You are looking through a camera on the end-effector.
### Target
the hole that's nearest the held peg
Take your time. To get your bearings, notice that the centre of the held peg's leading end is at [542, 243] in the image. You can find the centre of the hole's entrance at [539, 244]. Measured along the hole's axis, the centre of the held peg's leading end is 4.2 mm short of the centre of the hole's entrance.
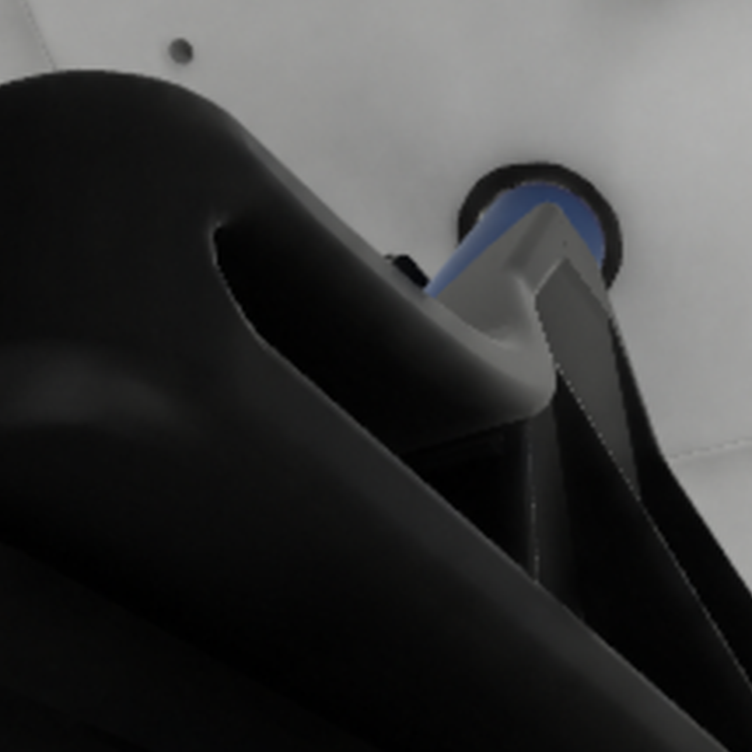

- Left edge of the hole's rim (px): [474, 240]
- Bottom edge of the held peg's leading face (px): [543, 303]
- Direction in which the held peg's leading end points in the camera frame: [0.15, -0.28, 0.95]
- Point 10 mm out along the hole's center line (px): [522, 270]
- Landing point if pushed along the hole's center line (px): [549, 233]
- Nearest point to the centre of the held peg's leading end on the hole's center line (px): [532, 254]

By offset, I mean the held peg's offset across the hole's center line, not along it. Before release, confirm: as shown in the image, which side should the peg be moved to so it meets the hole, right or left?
Left
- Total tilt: 1.2°
